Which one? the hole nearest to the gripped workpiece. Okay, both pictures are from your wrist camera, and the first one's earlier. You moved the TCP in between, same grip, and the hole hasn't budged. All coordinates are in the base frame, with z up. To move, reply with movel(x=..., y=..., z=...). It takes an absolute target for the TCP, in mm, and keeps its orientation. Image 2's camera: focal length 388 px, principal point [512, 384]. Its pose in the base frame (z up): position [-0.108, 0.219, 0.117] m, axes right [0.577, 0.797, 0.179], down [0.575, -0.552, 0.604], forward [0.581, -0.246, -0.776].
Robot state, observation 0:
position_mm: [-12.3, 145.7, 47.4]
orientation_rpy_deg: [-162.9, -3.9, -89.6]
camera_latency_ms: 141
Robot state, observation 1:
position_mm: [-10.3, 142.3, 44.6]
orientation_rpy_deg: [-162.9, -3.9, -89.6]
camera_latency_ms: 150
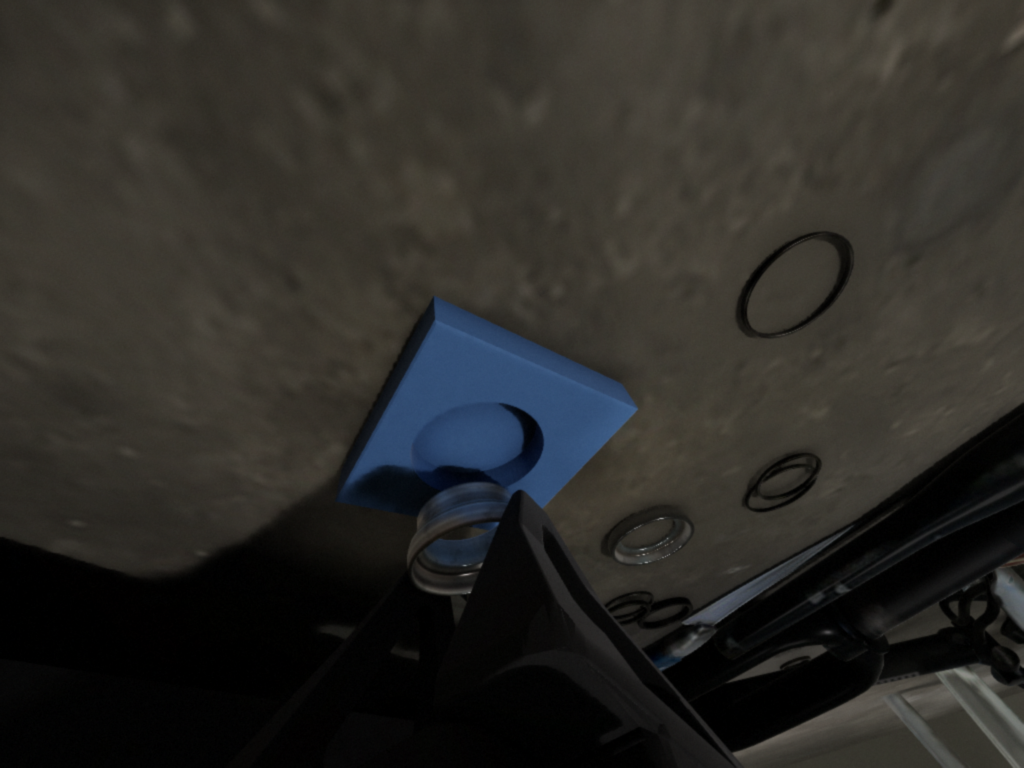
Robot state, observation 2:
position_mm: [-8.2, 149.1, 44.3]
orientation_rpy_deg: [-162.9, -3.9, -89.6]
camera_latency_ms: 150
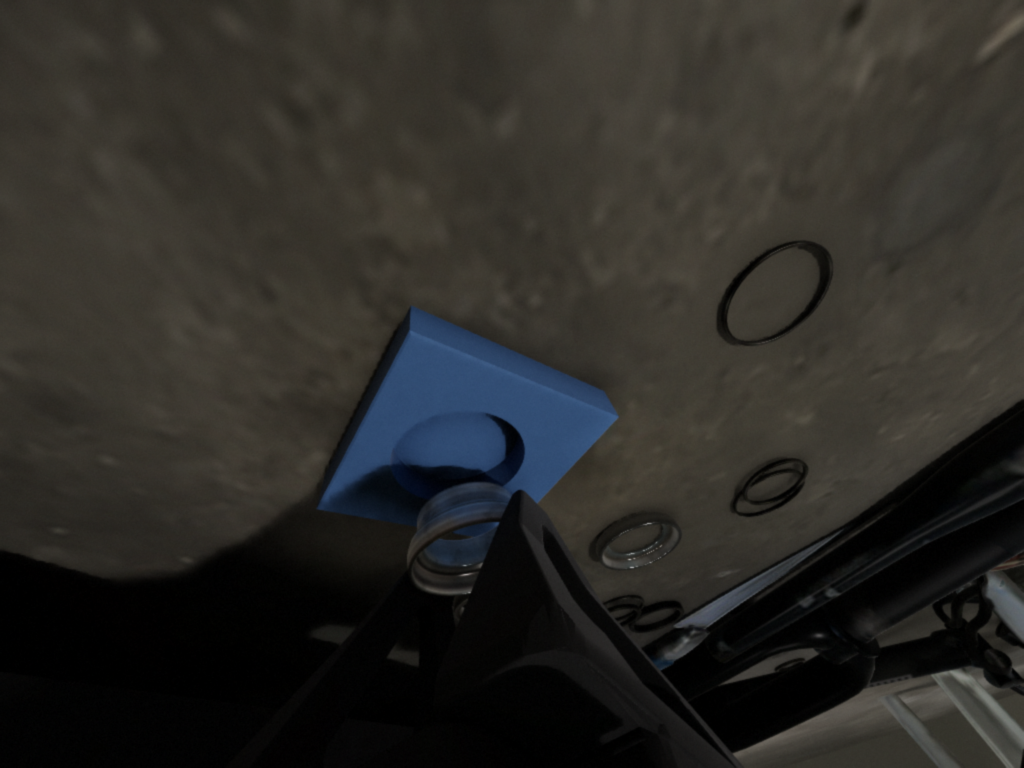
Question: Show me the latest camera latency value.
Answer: 150 ms

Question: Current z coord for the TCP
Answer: 44.3 mm

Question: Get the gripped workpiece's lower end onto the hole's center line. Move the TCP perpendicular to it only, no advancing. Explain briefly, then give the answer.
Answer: Now at [-8.2, 149.1, 44.3]
Move by [-14.5, 10.0, 0.0]
x: -8.2 - 14.5 = -22.7
y: 149.1 + 10.0 = 159.1
z: 44.3 + 0.0 = 44.3
=> movel(x=-22.7, y=159.1, z=44.3)
